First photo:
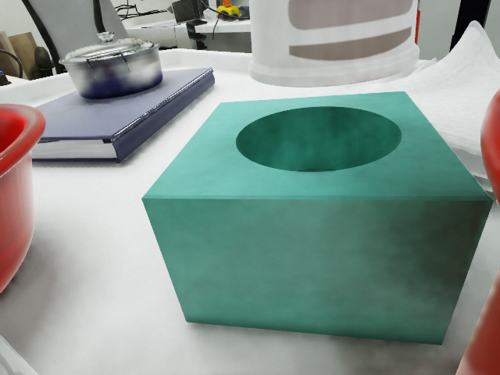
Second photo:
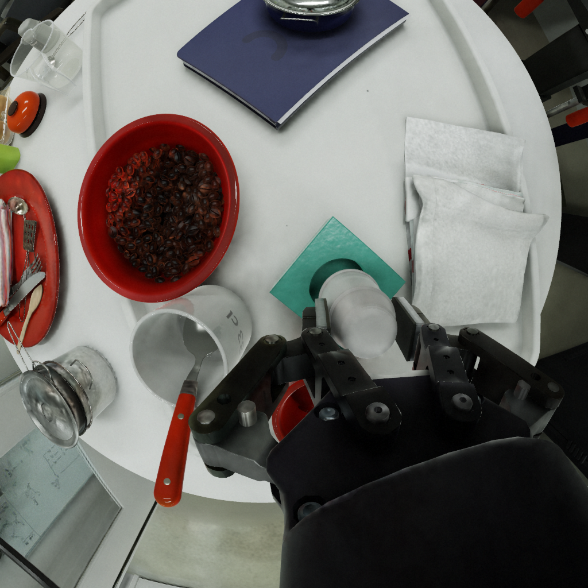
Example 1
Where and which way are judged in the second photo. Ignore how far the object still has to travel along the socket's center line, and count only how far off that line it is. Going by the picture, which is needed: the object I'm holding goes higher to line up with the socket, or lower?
higher
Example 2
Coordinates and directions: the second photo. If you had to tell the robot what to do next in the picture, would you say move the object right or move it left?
I'd say move it left.
